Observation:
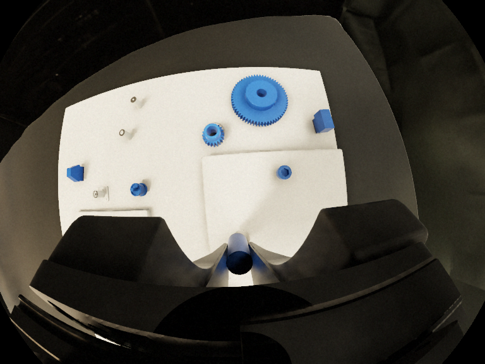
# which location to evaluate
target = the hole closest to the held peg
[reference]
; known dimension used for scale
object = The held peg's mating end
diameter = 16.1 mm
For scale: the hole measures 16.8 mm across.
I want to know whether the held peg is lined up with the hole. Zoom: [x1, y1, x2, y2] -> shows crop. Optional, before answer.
[180, 200, 280, 300]
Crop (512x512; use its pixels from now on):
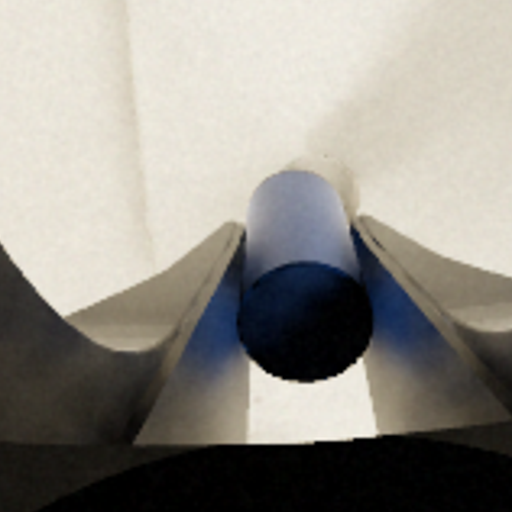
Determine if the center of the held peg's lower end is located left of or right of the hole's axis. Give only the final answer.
Left
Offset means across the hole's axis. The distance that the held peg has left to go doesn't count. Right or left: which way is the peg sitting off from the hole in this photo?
left
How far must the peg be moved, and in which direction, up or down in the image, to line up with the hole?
2.1 mm down
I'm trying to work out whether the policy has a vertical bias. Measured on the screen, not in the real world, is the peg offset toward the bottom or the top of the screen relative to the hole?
Top
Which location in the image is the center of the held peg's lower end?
(295, 214)
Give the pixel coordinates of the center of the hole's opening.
(315, 198)
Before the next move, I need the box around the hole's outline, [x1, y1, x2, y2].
[270, 155, 359, 240]
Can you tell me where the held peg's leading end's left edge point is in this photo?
(247, 214)
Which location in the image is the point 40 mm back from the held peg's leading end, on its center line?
(301, 295)
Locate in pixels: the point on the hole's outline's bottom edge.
(315, 240)
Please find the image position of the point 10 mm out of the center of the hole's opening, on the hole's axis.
(317, 212)
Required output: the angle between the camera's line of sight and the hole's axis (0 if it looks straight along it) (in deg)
14.7°
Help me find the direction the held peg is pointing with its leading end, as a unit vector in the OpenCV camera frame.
[-0.05, 0.05, 1.00]
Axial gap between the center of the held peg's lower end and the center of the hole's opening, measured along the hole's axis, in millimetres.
Unclear from nearly end-on: roughly 6 to 25 mm. A look from the side would help.
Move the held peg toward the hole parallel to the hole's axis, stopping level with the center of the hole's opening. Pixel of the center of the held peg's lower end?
(292, 187)
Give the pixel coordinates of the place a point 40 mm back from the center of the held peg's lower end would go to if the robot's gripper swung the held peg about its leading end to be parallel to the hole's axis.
(302, 295)
